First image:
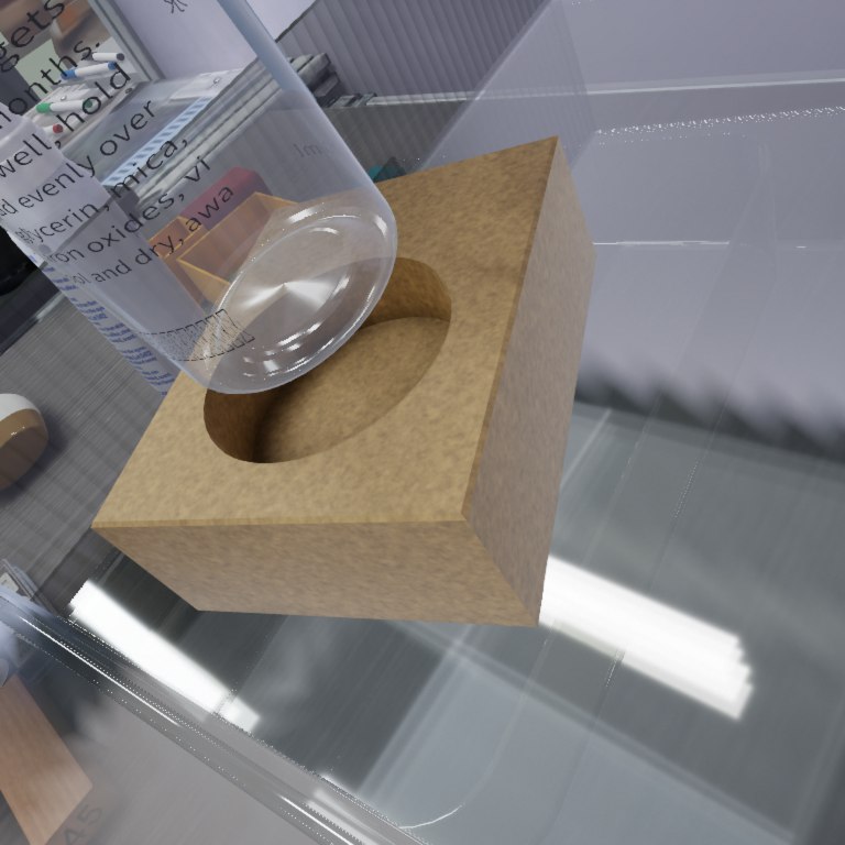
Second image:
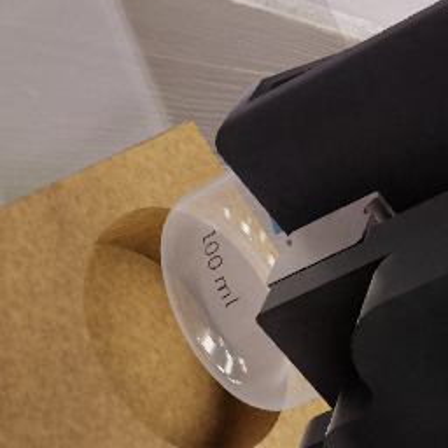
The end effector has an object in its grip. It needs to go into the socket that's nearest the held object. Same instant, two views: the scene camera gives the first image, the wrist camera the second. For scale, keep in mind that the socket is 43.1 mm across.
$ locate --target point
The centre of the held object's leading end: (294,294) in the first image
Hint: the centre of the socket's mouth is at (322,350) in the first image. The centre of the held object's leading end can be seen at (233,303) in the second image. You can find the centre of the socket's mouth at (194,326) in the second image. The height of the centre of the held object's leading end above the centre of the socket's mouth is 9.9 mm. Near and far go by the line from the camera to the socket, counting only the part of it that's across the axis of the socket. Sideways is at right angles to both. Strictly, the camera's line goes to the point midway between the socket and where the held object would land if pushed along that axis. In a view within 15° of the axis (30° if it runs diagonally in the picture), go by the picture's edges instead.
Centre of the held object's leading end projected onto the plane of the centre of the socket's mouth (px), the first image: (327,341)
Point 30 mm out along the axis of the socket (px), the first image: (207,187)
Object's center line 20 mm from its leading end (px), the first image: (200,195)
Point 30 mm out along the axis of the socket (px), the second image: (335,241)
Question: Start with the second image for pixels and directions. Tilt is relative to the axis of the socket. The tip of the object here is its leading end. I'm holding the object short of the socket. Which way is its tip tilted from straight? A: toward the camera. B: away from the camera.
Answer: A
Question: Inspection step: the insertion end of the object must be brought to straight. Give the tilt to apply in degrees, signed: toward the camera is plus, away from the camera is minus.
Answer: -8°
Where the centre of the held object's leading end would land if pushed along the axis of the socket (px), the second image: (187,330)
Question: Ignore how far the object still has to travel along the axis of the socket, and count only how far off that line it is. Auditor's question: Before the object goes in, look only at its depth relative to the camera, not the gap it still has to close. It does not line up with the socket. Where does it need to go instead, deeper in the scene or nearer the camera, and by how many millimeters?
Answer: Deeper in the scene, 1.9 mm
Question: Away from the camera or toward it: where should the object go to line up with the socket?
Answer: Away from it
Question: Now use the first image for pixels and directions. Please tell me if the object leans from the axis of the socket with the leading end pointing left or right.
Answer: Right
